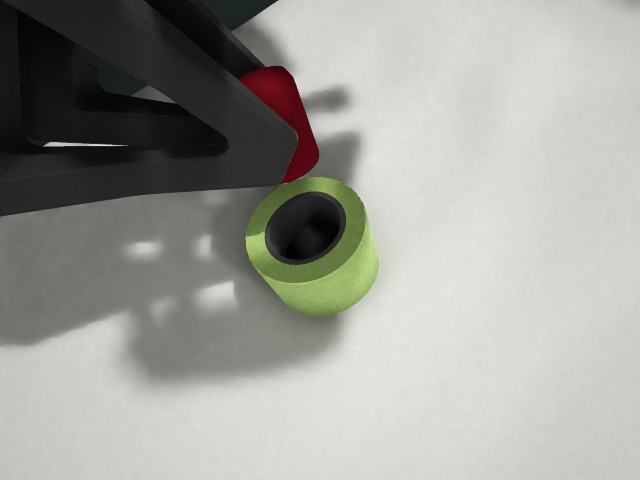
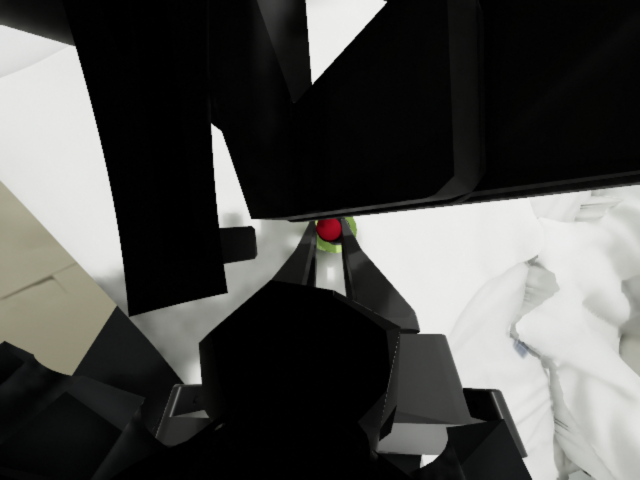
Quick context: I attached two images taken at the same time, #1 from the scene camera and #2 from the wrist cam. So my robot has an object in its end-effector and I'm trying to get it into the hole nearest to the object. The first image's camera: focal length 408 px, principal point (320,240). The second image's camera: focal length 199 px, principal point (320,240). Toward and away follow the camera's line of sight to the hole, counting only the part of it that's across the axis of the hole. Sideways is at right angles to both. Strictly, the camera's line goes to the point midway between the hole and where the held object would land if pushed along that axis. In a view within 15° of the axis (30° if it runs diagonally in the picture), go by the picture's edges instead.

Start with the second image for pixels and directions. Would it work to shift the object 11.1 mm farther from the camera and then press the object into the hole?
No. Tilt the object's rear end 14° farther from the camera, pivoting on its leading end. Then make that move, and guide it straight in.
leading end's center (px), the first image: (288,164)
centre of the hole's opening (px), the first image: (303,226)
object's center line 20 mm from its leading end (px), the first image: (262,95)
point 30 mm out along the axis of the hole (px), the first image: (265,155)
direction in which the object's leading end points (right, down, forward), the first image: [0.26, 0.70, 0.67]
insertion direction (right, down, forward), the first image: [0.25, 0.50, 0.83]
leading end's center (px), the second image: (328,229)
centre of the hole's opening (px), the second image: (336,230)
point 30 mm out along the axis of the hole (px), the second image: (352,229)
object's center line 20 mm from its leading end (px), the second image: (331,229)
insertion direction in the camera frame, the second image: [-0.27, -0.03, 0.96]
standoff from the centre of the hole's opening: 14.3 mm
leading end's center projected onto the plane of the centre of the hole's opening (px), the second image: (323,230)
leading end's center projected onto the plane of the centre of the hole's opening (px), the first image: (303,195)
